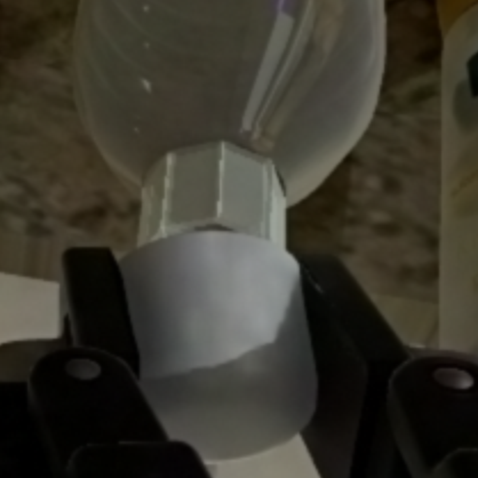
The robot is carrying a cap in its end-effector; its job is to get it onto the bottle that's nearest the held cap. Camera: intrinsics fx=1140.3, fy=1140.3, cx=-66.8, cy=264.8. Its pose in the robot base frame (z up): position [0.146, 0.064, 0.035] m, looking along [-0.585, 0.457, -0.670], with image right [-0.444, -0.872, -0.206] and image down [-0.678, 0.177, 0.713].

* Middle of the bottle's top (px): (208, 269)
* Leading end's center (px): (200, 287)
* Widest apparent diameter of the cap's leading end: 202 px
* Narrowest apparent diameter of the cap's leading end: 109 px
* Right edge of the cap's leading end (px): (302, 282)
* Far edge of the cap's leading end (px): (194, 339)
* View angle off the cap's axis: 56.3°
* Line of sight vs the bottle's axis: 45.8°
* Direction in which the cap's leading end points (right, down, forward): [0.04, -0.82, 0.58]
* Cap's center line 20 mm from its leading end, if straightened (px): (192, 396)
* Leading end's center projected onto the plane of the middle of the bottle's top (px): (204, 222)
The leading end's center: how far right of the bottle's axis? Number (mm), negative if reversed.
-1.1
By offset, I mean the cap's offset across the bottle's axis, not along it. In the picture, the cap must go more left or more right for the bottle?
More right
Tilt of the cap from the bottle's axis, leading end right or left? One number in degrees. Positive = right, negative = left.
-8.4
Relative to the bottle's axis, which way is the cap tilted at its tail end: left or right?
Right
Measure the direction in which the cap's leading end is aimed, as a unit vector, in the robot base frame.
[0.20, 0.08, -0.98]
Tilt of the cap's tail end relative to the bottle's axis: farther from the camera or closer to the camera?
Farther
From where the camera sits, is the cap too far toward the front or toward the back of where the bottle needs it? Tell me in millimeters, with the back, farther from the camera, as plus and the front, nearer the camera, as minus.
-10.1 mm
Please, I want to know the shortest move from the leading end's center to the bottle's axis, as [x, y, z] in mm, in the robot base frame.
[-9.9, 2.4, 0.0]
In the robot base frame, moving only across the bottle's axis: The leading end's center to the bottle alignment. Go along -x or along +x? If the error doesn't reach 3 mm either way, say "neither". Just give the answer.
-x
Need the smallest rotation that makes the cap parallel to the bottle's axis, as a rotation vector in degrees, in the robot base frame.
[-5, 11, 0]
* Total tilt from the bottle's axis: 12.5°
